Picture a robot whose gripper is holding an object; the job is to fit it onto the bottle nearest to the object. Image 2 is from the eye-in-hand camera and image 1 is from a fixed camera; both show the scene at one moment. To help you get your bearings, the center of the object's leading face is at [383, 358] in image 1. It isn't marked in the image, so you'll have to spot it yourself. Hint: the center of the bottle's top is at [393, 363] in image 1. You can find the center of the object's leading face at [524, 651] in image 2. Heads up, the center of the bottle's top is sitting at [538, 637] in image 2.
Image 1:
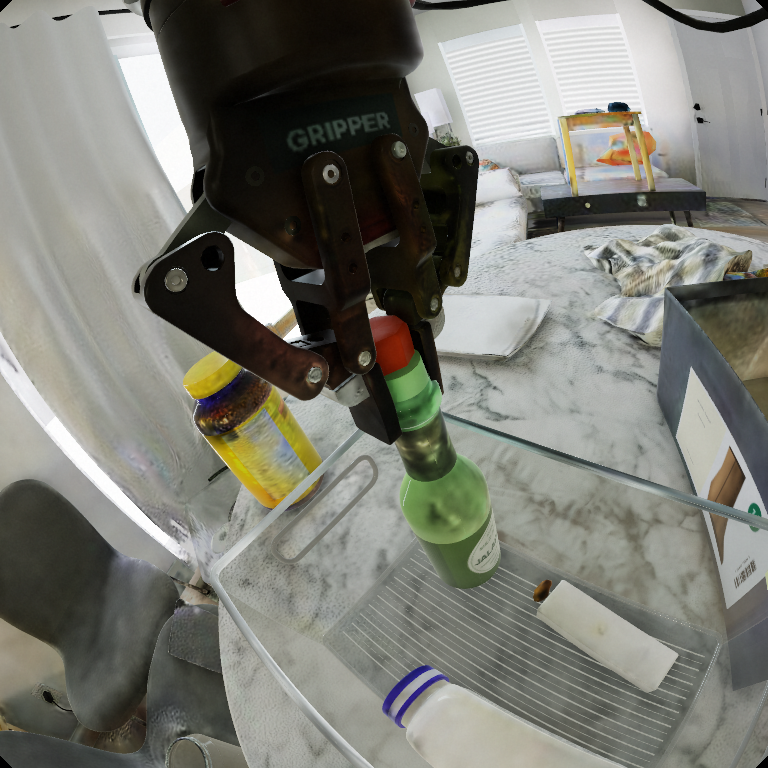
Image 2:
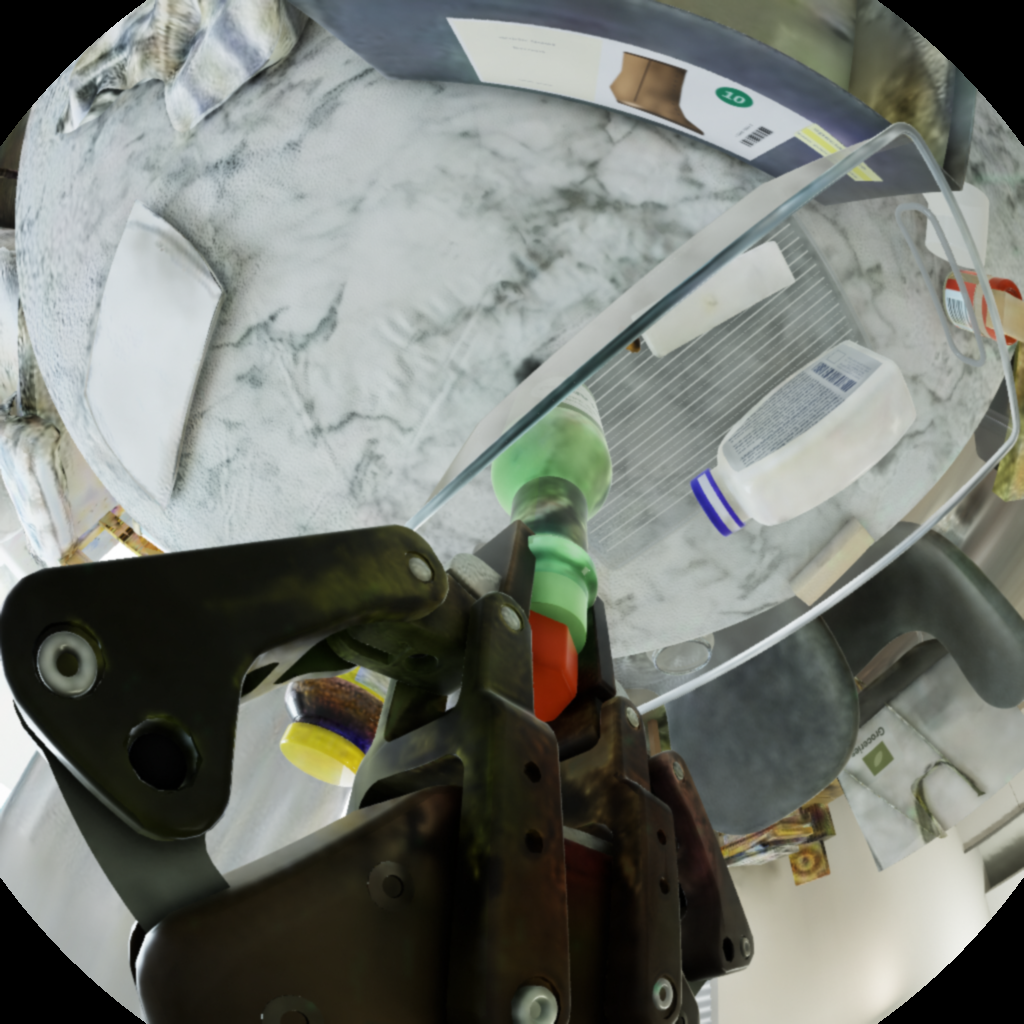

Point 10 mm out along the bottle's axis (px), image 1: [384, 341]
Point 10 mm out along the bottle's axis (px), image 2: [535, 671]
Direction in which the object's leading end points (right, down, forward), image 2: [0.11, -0.43, 0.89]
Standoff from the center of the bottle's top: 1.5 mm
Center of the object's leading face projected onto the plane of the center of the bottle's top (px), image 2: [525, 646]
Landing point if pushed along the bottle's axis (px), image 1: [384, 361]
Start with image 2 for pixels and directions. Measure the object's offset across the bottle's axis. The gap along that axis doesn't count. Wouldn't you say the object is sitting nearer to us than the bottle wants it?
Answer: No
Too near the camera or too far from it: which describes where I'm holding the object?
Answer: Too far from it.
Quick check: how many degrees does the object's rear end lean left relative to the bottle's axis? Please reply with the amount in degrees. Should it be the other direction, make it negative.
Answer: 0
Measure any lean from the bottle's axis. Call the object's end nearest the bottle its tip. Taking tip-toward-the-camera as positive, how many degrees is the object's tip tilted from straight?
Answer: -4 degrees
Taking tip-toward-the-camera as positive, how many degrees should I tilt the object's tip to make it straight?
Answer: 4 degrees
